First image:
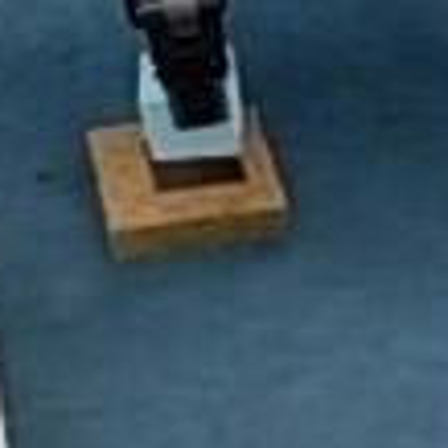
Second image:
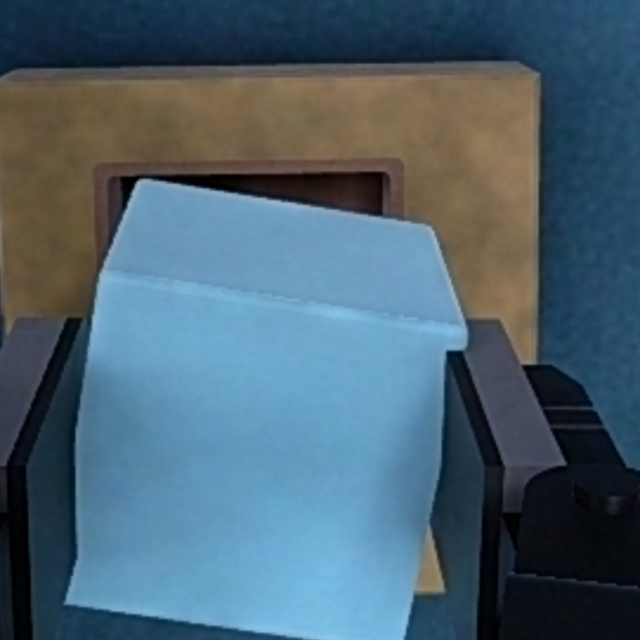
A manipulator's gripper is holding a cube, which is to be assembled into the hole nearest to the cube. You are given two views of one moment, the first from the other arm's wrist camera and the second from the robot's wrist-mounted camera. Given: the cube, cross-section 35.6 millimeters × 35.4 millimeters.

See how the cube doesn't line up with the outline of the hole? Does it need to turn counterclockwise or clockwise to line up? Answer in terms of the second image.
counterclockwise

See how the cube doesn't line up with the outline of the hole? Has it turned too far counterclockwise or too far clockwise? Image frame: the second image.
clockwise

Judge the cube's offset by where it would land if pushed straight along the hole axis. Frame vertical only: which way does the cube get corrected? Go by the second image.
Toward the bottom

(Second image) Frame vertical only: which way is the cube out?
Toward the top

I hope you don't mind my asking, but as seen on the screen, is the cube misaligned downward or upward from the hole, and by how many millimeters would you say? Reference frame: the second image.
Upward, 1.5 mm

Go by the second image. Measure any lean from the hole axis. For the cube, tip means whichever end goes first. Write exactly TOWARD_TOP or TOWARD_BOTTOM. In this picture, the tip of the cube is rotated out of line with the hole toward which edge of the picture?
TOWARD_TOP

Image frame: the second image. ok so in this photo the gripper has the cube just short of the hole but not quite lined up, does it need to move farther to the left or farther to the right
farther to the left

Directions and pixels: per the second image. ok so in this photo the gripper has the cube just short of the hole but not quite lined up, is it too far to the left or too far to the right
too far to the right

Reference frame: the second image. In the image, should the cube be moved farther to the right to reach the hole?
No
